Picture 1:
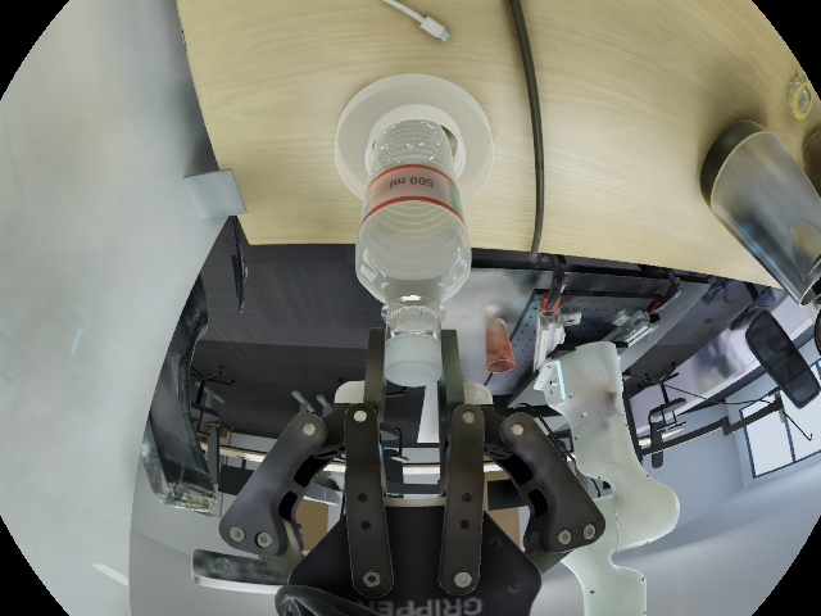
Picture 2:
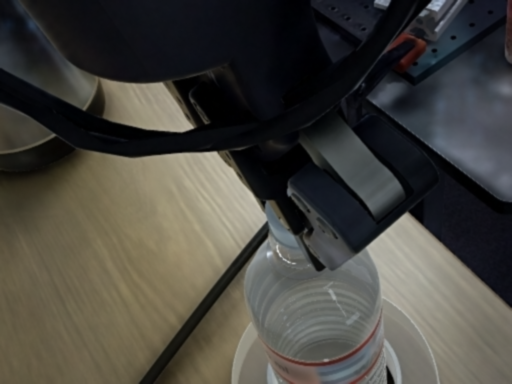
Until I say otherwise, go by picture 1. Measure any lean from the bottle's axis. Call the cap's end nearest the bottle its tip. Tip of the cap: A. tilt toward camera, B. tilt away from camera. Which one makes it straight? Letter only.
A
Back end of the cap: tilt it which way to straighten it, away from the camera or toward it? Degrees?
Away from the camera, 5.8°
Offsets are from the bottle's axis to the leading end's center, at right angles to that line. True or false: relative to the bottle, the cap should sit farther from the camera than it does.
False
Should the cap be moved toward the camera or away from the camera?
toward the camera
